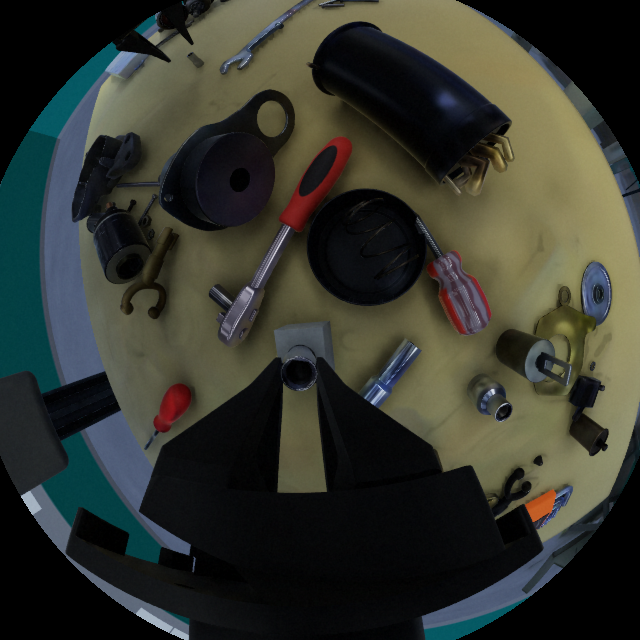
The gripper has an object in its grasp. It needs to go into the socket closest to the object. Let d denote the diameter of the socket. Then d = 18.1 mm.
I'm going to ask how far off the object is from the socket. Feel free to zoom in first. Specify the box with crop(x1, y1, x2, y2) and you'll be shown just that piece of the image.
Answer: crop(250, 310, 350, 410)
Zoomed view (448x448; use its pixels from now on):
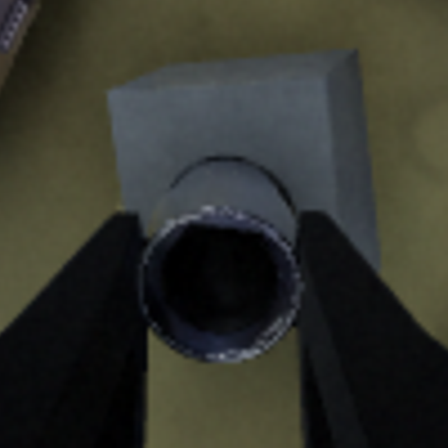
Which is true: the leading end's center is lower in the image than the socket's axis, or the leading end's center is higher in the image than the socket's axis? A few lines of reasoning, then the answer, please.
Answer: Leading end at [226, 214], socket at [229, 224]
Gap along the axis ≈ 2.9 mm
Pushed straight in, it lands at [232, 208]
Its miss has a component of 15.8 px up in the image
Scale that way ≈ 7.51 px/mm
Offset = 15.8 / 7.51 = 2.1 mm
So: Higher
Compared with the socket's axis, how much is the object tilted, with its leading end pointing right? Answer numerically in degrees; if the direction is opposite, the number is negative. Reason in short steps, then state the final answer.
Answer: Leading end at [226, 214]
20 mm back along its center line: [220, 271]
If it were straight, that would be at [173, 266]
The difference has a component of 45.6 px right
At about 8.93 px/mm, that's 45.6 / 8.93 = 5.1 mm
Its back end leans asin(5.1 / 20) = 15° that way, so its leading end points left
So: -15
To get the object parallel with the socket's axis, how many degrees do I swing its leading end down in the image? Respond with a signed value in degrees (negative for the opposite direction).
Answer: +1
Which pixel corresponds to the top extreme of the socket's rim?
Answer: [228, 155]
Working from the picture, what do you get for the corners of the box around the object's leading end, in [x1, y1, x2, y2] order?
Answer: [169, 159, 283, 268]
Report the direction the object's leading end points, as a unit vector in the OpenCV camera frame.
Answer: [-0.05, -0.15, 0.99]
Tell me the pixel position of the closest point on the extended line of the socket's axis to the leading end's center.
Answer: [222, 230]
